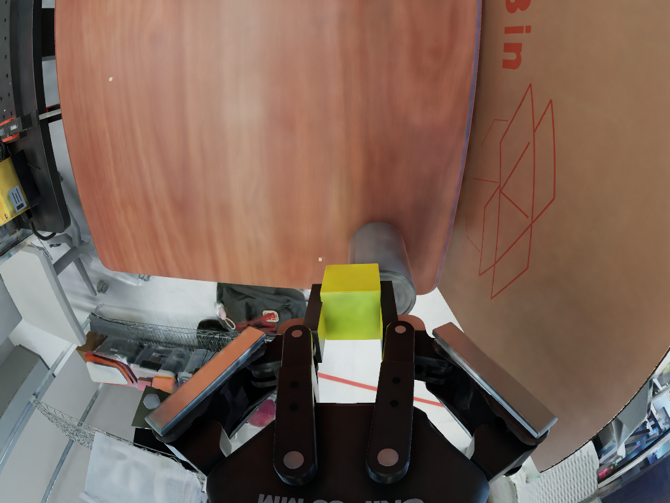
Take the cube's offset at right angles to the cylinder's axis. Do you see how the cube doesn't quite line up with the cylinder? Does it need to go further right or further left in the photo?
It needs to go further right.
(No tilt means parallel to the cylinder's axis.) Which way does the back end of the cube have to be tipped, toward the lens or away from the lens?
Away from the lens
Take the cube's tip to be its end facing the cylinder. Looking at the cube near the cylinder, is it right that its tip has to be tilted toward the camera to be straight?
Yes
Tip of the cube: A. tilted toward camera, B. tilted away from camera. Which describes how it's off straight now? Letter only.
B
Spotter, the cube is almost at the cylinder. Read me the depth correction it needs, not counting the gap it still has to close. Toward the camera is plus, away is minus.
-14 mm
